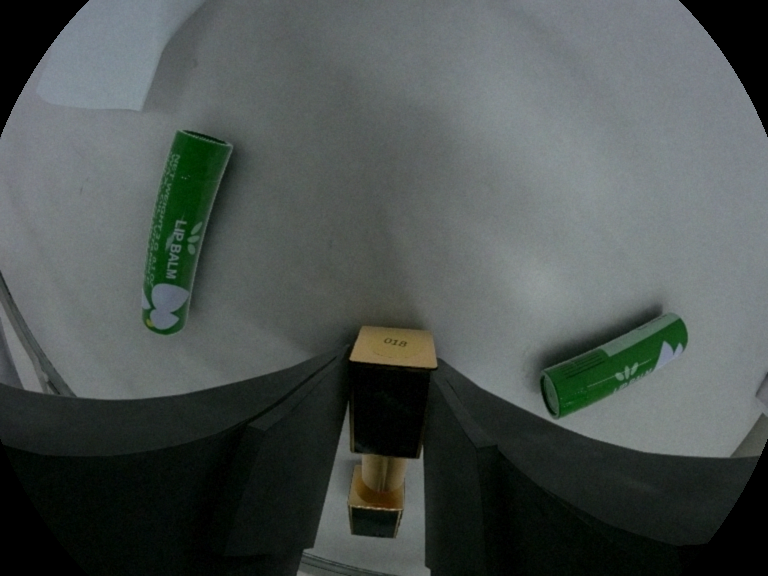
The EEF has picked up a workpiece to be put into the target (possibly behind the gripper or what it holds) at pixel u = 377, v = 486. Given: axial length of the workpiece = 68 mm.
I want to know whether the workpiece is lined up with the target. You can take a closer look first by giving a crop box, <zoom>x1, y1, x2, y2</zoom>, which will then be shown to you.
<zoom>290, 370, 460, 540</zoom>
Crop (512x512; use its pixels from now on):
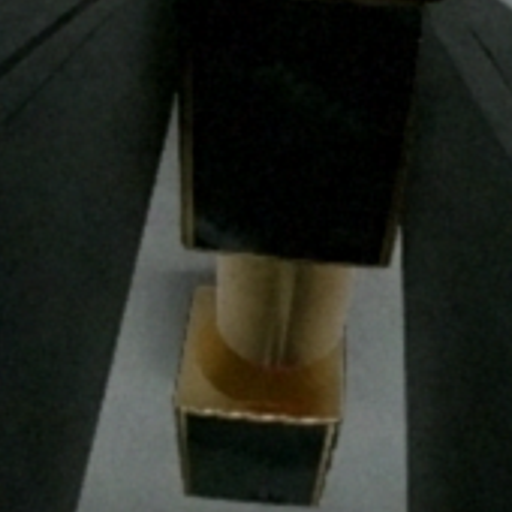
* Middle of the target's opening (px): [263, 350]
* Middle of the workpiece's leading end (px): [278, 338]
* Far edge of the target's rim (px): [268, 299]
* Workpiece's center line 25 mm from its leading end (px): [289, 226]
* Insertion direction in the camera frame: [-0.05, 0.95, 0.32]
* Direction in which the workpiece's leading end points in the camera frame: [-0.06, 0.96, 0.28]
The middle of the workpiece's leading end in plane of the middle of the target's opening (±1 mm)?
No
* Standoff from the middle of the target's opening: 4.5 mm
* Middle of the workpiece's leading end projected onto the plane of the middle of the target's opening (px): [277, 353]
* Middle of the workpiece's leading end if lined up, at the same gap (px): [265, 334]
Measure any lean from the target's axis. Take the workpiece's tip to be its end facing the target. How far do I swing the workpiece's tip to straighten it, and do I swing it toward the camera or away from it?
2°, away from the camera
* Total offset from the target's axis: 2.0 mm
